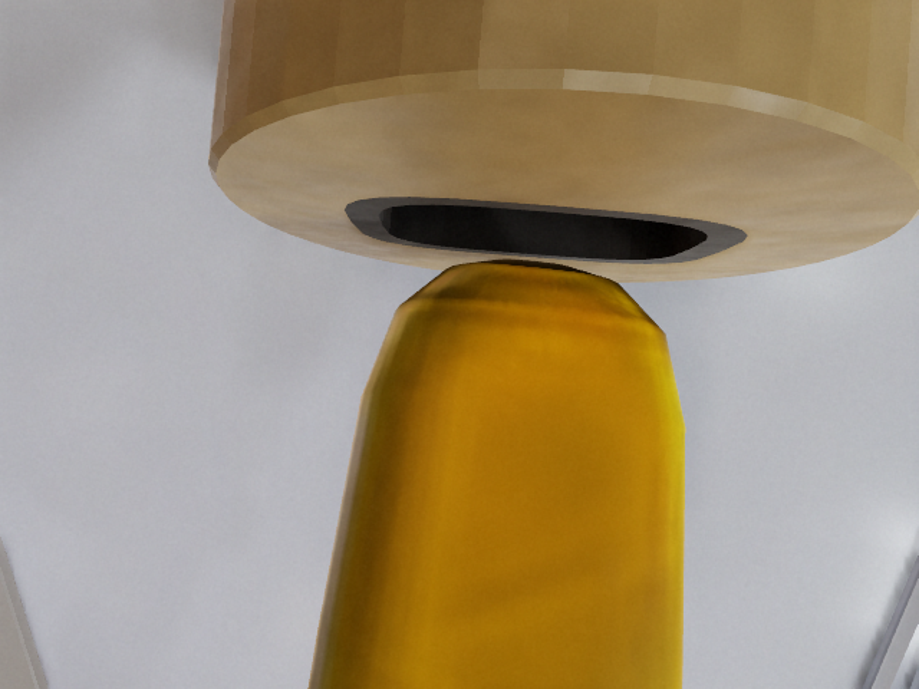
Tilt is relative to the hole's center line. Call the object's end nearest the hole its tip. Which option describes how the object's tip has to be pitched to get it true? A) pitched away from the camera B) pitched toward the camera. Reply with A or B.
B
